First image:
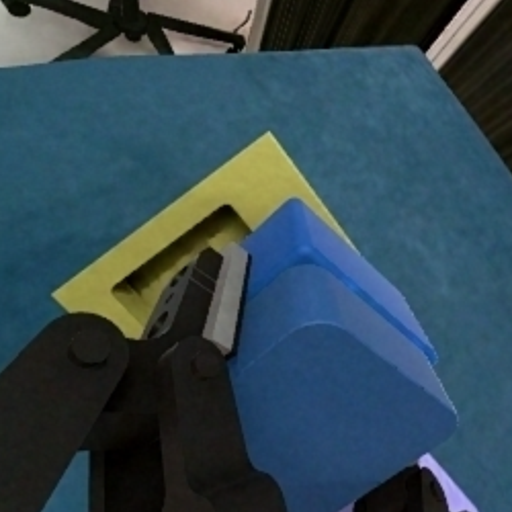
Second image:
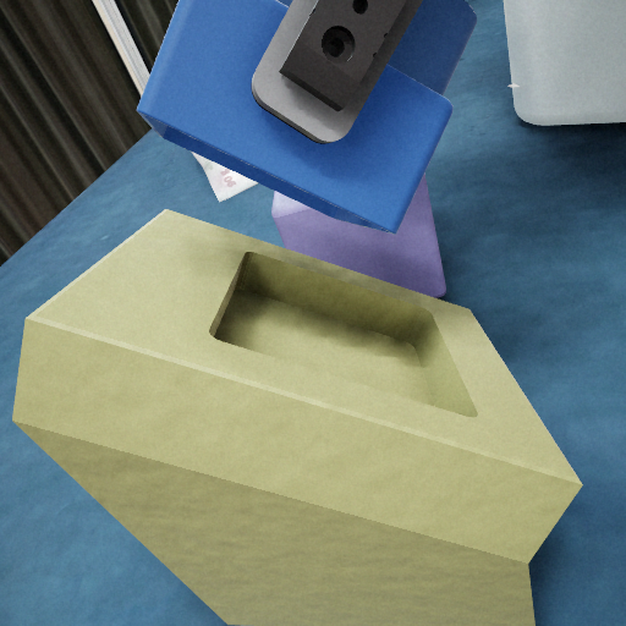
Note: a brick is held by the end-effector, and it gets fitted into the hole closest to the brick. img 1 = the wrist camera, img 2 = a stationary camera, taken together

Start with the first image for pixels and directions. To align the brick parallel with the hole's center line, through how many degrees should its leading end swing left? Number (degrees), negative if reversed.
-7
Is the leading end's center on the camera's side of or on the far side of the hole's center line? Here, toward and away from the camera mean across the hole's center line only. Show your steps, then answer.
The first image: leading end at [292, 303], hole at [216, 301]
The second image: leading end at [261, 179], hole at [343, 320]
Let g be the gap along the axis, d the offset away from the first image's camera, and s the offset to the right in the first image
s ≈ 30.4 mm
In the first image it looks -9.3 mm out along the axis: 0.45 g + 0.88 d - 0.18 s = -9.3
In the second image it looks 27.8 mm out along the axis: 0.93 g + 0.29 d + 0.24 s = 27.8
Solving: g = 27.8 mm, d = -18.6 mm
So: camera's side
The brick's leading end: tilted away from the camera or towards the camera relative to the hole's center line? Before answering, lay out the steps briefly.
Leading end at [292, 303]
50 mm back along its center line: [309, 436]
If it were straight, that would be at [296, 396]
The difference has a component of 43.6 px away from the camera
At about 3.73 px/mm, that's 43.6 / 3.73 = 11.7 mm
Its tail end leans asin(11.7 / 50) = 14° that way, so its leading end points towards the camera
So: towards
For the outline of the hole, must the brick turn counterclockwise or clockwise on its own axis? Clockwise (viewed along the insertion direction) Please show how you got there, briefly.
Across its leading end, its midline runs from [234, 352] to [355, 250]
Matched to the hole, that would run from [226, 346] to [362, 257]
So it's rolled about 8° counterclockwise
So: clockwise
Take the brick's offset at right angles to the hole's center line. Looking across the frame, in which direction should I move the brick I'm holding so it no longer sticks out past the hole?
To the left.
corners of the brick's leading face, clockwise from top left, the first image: [166, 311], [294, 192], [404, 296], [290, 385]
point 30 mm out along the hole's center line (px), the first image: [200, 336]
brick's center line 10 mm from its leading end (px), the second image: [276, 144]
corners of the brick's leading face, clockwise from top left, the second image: [133, 108], [400, 236], [335, 219], [158, 136]
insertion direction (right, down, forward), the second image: [-0.32, 0.87, 0.38]
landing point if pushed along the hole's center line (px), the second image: [234, 269]
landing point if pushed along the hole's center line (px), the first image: [291, 277]
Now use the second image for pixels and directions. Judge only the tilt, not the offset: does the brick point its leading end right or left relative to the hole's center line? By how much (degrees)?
5° left
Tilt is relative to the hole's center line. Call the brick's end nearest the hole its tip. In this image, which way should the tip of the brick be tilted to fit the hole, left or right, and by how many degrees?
Right, 5 degrees
